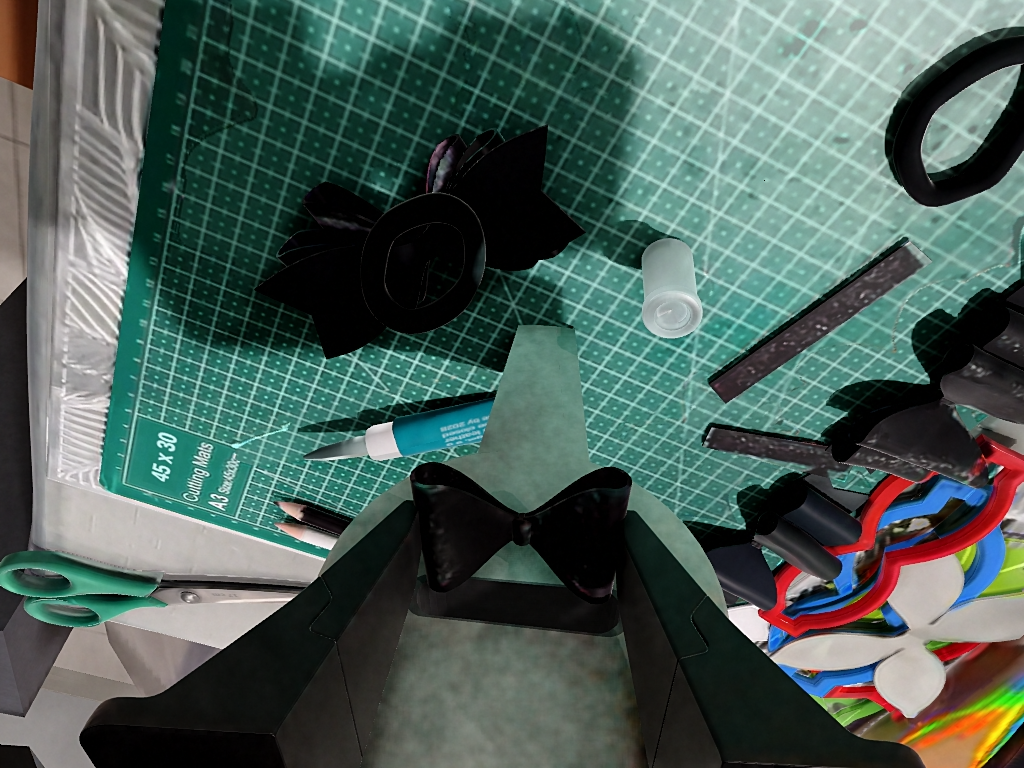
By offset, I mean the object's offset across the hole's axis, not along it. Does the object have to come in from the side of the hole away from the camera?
Yes

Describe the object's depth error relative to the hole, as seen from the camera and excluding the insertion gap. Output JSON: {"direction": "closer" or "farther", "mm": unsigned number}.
{"direction": "farther", "mm": 3.8}

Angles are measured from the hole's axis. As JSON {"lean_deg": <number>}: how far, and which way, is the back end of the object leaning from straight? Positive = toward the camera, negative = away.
{"lean_deg": -12.2}
